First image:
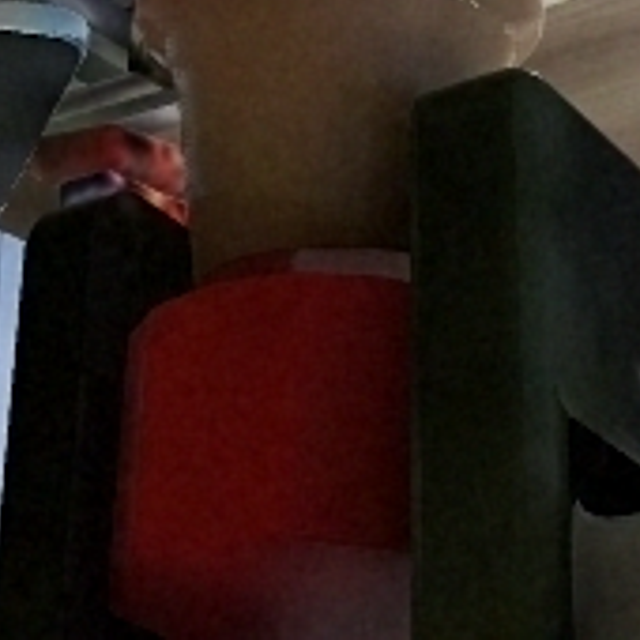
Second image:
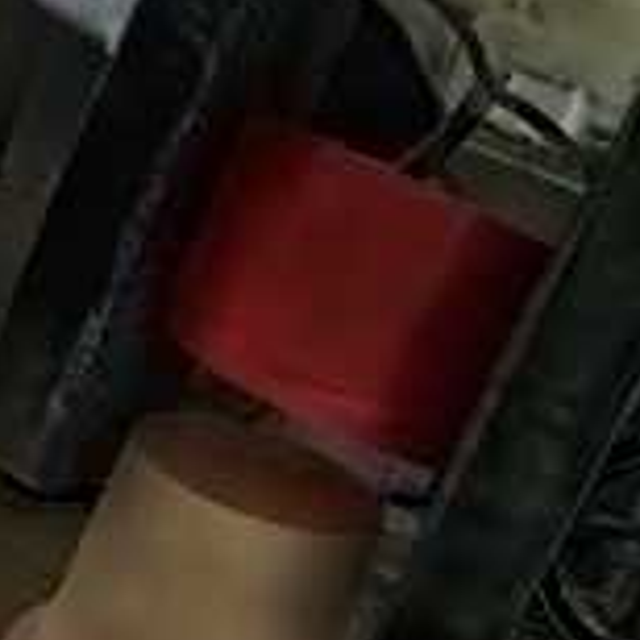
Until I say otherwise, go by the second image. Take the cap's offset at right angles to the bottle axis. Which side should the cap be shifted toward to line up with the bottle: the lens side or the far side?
the lens side

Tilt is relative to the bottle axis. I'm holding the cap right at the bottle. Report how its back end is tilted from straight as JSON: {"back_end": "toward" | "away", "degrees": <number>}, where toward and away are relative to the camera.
{"back_end": "away", "degrees": 6}

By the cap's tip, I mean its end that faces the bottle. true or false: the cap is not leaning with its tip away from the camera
true

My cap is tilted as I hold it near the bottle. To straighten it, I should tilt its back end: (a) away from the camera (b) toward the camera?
b

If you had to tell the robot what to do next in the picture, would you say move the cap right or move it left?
I'd say move it left.

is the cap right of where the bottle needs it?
yes

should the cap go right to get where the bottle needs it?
no

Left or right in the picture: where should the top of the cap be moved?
Left
